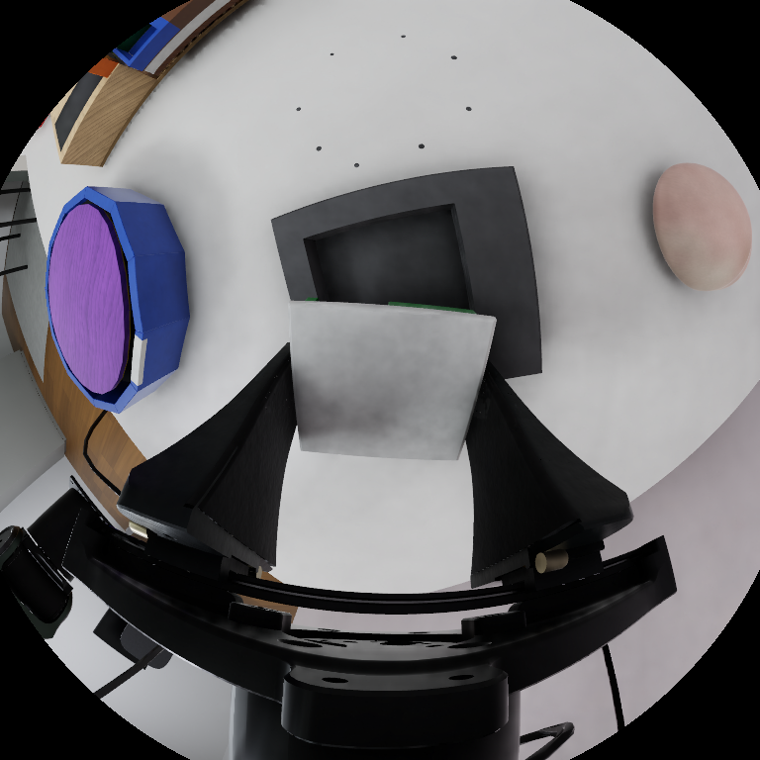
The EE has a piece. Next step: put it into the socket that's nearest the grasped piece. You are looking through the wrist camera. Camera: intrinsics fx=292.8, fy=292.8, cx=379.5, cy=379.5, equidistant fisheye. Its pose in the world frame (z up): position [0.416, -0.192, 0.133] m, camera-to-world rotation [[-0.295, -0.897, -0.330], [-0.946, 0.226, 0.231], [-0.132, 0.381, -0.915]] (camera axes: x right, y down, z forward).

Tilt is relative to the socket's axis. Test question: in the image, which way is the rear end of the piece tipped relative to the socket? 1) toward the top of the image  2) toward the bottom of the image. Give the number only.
2
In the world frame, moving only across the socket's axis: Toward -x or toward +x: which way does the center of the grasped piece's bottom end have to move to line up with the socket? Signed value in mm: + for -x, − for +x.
-29
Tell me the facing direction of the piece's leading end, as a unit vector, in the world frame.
[0.14, 0.07, -0.99]
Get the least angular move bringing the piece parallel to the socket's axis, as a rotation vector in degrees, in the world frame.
[-4, 8, 0]
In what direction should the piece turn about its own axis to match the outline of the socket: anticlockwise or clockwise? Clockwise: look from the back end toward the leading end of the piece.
Anticlockwise
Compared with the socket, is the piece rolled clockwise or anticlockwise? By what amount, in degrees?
Clockwise, 17°
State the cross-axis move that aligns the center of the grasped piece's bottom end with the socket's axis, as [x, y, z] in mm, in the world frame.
[29.1, -9.2, 0.0]
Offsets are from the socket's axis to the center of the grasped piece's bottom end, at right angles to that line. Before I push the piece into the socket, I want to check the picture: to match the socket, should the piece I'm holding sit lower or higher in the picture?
higher
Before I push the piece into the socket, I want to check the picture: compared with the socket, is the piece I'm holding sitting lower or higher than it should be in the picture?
lower
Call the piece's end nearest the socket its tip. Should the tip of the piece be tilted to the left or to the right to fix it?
The tip should be tilted to the right.
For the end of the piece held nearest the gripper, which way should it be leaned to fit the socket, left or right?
left
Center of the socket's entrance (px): (389, 278)
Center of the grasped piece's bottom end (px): (386, 362)
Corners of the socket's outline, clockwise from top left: (302, 238), (454, 203), (477, 325), (331, 351)
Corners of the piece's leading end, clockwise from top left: (307, 297), (473, 309), (450, 417), (311, 408)
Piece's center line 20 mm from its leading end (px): (386, 390)
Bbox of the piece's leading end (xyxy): [307, 297, 473, 417]
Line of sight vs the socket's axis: 6°
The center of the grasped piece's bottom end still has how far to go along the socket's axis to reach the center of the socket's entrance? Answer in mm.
Unclear when looking along the axis: roughly 6 to 18 mm. A side view would settle it.
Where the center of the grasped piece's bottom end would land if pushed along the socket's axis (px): (388, 355)
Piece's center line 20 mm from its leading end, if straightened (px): (378, 384)
